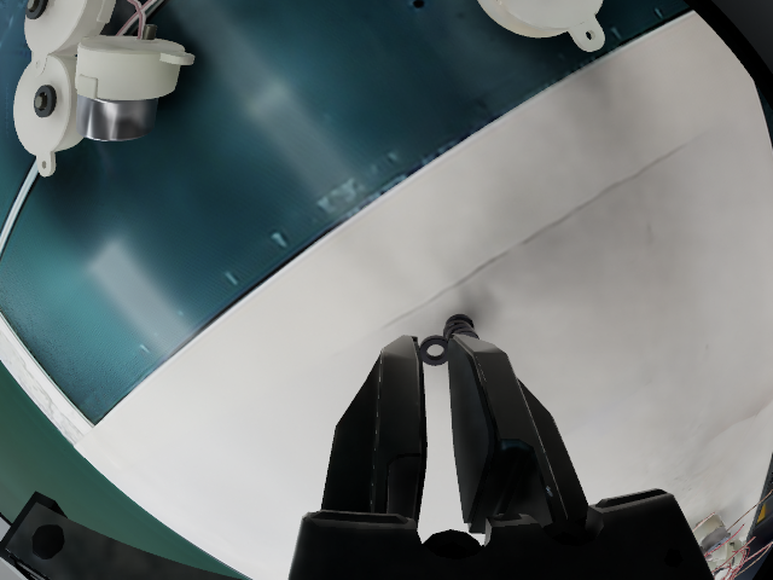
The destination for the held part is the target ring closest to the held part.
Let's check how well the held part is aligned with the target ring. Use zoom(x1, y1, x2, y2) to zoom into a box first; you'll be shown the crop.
zoom(370, 260, 510, 400)
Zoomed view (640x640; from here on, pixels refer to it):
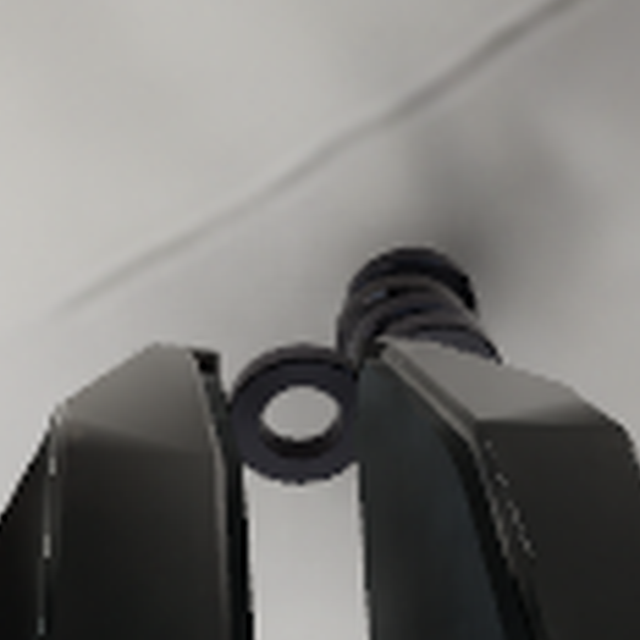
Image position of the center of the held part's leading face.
(299, 406)
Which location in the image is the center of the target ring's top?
(435, 386)
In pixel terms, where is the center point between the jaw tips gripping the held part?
(302, 376)
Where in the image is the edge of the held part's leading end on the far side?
(313, 466)
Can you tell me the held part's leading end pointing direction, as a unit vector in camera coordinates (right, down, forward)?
[0.04, -0.40, 0.92]
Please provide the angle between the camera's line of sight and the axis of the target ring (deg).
34°
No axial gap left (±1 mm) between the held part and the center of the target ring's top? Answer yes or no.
No
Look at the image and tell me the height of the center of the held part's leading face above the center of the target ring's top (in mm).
5.4 mm
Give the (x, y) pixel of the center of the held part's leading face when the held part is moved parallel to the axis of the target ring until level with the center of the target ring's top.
(293, 361)
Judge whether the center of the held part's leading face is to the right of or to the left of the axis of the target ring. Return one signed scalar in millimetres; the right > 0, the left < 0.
-8.9
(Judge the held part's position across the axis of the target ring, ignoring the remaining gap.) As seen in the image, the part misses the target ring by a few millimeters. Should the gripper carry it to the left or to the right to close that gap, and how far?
To the right, 8.9 mm
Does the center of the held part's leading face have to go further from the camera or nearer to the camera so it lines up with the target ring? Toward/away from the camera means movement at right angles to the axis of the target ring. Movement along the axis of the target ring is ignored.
Further
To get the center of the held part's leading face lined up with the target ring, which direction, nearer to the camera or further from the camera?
Further
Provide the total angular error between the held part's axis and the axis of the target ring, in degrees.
1°
